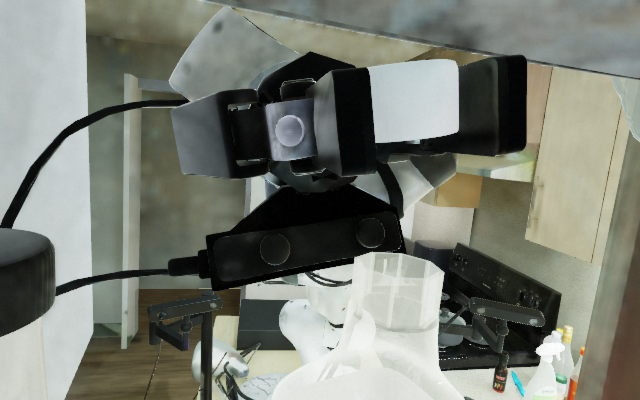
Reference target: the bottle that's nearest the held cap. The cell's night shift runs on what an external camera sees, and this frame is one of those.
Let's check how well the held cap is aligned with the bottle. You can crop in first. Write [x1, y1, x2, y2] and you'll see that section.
[160, 0, 490, 330]
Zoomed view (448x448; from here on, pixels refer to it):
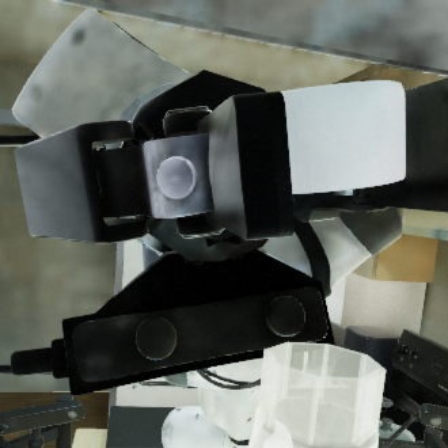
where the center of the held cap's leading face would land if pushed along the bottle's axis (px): (303, 360)
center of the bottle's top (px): (323, 359)

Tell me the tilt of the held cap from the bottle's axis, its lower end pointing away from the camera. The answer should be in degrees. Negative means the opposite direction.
8

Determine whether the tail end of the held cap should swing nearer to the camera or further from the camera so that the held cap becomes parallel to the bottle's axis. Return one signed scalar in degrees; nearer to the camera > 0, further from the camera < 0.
-8
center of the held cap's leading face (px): (323, 183)

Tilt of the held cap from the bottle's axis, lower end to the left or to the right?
right

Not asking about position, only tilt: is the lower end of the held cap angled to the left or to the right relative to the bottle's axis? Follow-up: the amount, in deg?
right, 9 deg
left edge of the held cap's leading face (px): (246, 190)

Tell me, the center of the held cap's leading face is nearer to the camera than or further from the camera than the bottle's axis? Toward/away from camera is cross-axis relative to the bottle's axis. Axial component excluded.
nearer

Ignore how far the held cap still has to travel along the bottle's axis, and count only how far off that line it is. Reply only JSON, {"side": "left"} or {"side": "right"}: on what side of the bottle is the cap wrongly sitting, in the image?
{"side": "left"}
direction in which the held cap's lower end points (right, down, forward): [0.11, 0.96, 0.24]
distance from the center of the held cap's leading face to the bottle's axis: 5 mm
